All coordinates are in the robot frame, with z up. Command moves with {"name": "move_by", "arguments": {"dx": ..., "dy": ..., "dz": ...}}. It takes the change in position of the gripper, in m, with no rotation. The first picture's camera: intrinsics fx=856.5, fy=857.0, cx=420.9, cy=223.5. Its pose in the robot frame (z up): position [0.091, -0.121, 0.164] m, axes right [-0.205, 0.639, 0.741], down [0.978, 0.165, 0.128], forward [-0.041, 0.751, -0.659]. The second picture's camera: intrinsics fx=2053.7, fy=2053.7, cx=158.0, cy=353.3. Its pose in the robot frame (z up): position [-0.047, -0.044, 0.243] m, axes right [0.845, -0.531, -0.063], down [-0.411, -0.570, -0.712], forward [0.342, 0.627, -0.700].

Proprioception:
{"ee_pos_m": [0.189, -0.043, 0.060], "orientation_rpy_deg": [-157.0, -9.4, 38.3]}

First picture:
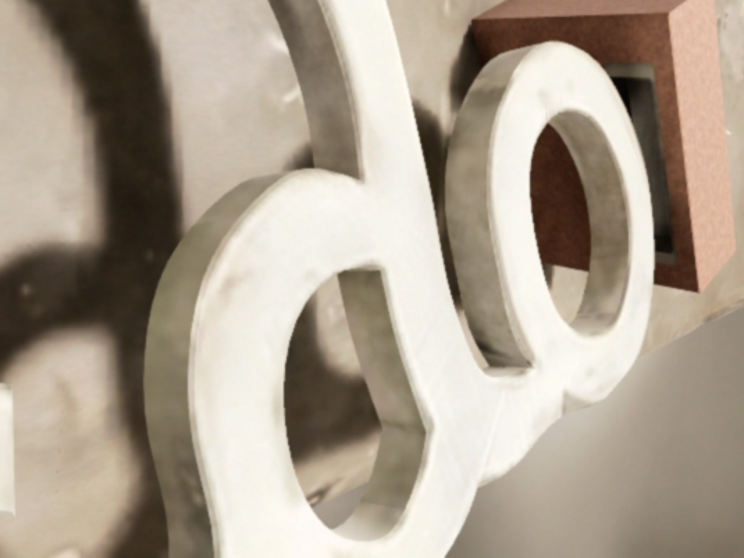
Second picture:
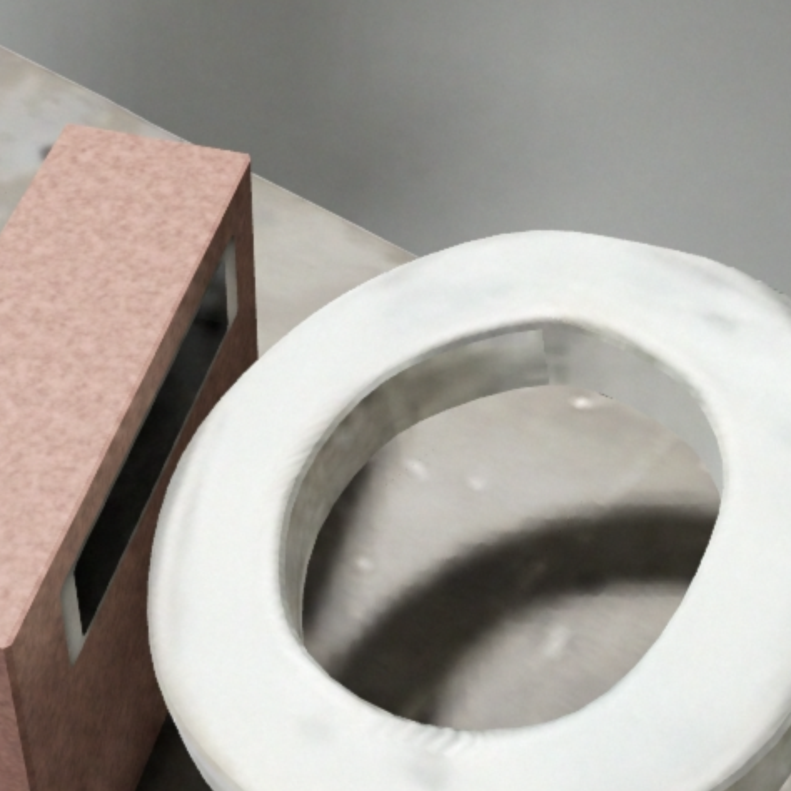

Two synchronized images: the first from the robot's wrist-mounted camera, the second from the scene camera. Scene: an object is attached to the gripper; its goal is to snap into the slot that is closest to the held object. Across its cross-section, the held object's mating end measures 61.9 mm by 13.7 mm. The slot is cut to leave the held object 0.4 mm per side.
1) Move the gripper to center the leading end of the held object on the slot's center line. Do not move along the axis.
{"name": "move_by", "arguments": {"dx": 0.005, "dy": 0.004, "dz": 0.002}}
